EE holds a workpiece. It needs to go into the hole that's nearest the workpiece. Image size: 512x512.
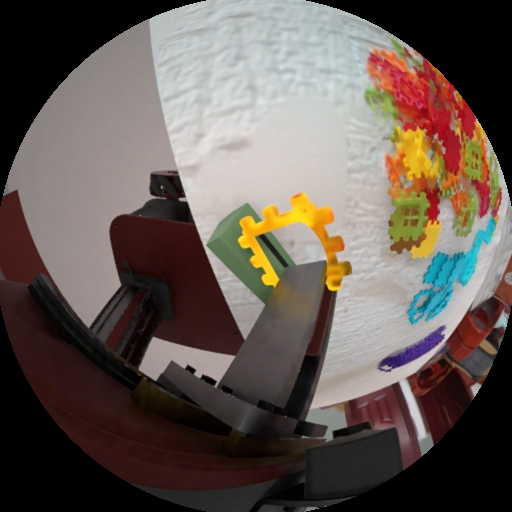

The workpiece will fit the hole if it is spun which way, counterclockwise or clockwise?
counterclockwise
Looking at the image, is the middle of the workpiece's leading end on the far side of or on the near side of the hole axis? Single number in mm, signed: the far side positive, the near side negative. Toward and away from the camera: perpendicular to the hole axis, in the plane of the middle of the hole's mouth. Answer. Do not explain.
-38
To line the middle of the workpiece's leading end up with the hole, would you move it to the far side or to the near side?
Far side
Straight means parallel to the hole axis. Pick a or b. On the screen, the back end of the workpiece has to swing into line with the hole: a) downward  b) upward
b
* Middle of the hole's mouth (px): [272, 248]
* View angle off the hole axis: 56°
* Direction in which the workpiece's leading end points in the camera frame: [-0.75, 0.19, 0.64]
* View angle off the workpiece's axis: 49°
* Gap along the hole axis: 9 mm
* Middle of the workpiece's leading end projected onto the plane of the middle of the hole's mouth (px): [243, 266]
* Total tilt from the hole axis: 5°
